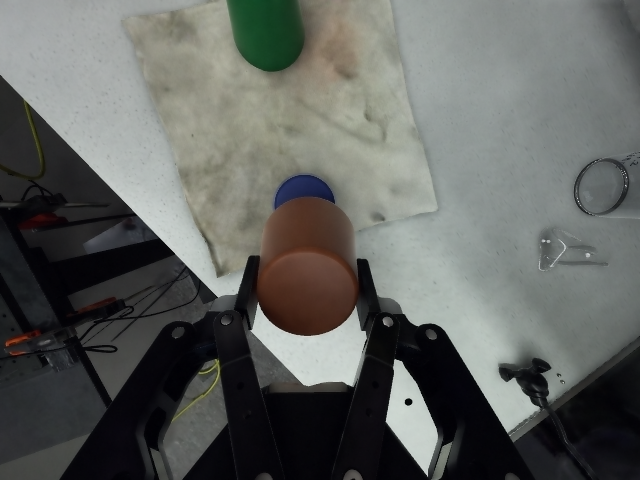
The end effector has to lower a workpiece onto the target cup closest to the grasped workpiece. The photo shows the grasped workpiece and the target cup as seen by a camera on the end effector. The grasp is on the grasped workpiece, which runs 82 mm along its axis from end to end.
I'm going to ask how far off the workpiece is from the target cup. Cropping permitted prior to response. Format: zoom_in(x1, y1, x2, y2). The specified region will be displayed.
zoom_in(210, 150, 430, 370)
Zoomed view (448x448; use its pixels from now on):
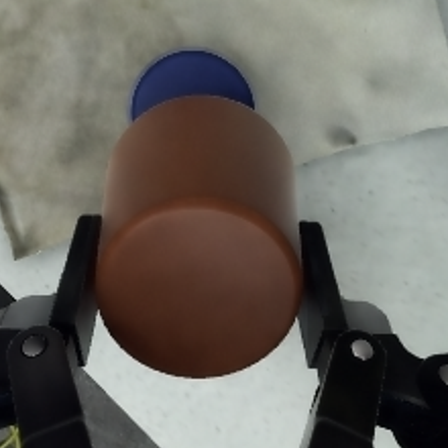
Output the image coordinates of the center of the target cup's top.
[193, 113]
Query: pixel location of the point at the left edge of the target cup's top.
[131, 113]
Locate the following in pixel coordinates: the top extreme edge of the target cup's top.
[192, 50]
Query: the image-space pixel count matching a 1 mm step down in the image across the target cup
2.4
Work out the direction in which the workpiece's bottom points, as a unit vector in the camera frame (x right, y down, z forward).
[-0.04, -0.33, 0.94]
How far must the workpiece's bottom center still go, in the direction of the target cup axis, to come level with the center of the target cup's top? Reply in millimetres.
Unclear when looking along the axis: probably 0 to 19 mm. A look from the side would settle it.
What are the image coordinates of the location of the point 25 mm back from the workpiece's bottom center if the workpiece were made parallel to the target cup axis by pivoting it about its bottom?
[202, 199]
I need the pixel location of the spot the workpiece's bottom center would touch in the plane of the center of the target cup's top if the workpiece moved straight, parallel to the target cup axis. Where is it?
[201, 184]
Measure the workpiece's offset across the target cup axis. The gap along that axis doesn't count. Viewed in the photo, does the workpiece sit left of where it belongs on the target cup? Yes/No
No
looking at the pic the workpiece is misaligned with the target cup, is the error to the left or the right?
to the right
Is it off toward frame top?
No
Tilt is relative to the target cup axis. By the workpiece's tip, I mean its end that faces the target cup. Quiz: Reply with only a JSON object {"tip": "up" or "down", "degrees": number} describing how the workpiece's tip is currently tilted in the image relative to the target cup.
{"tip": "up", "degrees": 11.1}
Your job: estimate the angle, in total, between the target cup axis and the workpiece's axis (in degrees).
11.1
